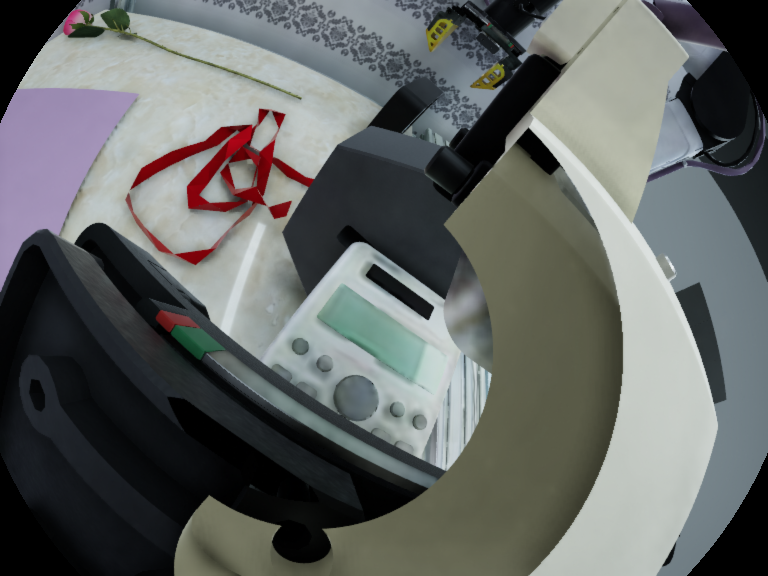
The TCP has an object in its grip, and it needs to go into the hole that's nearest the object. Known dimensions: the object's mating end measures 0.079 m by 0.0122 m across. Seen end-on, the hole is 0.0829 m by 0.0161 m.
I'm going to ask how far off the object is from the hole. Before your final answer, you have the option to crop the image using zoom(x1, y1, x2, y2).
zoom(270, 200, 560, 490)
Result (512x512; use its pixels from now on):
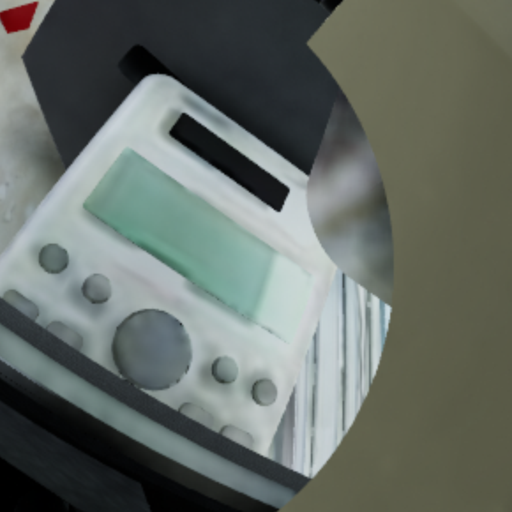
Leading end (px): [252, 147]
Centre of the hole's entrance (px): [220, 141]
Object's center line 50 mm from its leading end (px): [182, 276]
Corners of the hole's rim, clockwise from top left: [138, 40], [321, 213], [288, 225], [114, 66]
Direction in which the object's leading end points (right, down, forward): [0.42, -0.67, 0.61]
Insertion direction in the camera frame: [0.40, -0.68, 0.62]
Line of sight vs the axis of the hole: 49 degrees
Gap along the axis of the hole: 1.2 mm
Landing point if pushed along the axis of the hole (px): [253, 144]
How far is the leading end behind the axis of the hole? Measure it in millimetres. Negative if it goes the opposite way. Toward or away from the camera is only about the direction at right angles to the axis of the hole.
-6.2
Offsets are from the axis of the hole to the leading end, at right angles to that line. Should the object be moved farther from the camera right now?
Yes
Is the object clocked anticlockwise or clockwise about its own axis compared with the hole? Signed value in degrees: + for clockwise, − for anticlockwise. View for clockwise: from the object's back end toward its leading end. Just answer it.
-11
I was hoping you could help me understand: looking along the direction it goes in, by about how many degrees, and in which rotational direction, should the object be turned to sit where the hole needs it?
11° clockwise
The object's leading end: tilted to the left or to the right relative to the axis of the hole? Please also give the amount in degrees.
Right, 1 degree
